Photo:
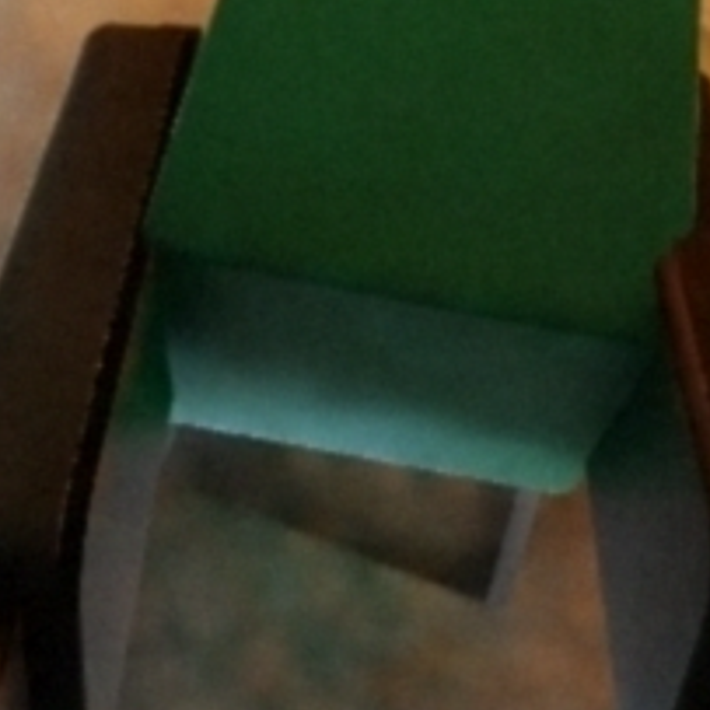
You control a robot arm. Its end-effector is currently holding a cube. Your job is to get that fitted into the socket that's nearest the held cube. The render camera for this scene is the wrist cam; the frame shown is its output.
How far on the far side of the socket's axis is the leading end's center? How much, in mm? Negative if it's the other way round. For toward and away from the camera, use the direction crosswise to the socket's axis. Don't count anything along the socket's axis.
2.3
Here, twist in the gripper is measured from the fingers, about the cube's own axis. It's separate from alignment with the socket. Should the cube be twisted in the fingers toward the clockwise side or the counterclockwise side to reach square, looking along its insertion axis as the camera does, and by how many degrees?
the counterclockwise side, 7.3 degrees
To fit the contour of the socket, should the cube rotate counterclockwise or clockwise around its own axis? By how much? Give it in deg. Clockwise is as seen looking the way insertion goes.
Clockwise, 10.0°
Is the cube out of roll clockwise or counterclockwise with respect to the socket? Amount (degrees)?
Counterclockwise, 10.0°
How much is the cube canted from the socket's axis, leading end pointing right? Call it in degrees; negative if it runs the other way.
-0.6
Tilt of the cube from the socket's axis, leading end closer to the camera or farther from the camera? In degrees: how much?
Closer, 0.8°
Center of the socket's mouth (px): (386, 346)
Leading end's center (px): (399, 258)
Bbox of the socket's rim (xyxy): [125, 127, 608, 612]
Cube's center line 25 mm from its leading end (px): (448, 94)
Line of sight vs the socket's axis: 19.3°
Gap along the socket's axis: 12.3 mm
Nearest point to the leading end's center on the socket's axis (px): (402, 290)
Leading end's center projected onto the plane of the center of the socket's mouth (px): (384, 316)
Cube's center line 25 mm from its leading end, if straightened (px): (442, 98)
